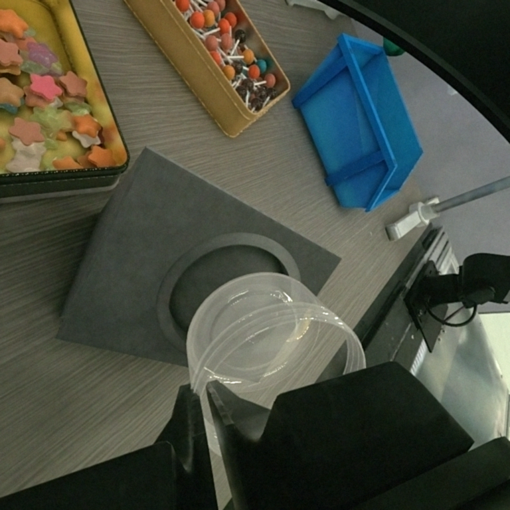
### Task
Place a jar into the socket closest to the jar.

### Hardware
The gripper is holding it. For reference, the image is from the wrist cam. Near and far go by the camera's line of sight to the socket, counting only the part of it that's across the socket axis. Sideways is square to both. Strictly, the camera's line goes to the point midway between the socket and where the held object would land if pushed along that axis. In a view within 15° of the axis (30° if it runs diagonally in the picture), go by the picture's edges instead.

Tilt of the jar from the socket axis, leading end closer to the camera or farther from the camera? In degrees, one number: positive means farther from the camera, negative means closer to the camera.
+3
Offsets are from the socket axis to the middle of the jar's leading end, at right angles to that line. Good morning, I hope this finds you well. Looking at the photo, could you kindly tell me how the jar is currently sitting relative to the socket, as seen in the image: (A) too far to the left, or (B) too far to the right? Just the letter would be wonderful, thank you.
B
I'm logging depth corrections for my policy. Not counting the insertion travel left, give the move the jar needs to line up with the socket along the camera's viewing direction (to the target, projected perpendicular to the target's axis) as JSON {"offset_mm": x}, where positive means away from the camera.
{"offset_mm": -9.2}
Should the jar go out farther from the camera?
No
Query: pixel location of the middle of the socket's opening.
(234, 303)
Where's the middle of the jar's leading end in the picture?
(254, 330)
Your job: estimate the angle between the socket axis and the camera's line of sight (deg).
36°
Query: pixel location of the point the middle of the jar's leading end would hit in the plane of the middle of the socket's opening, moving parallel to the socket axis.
(244, 310)
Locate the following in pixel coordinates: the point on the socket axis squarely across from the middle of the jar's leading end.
(243, 322)
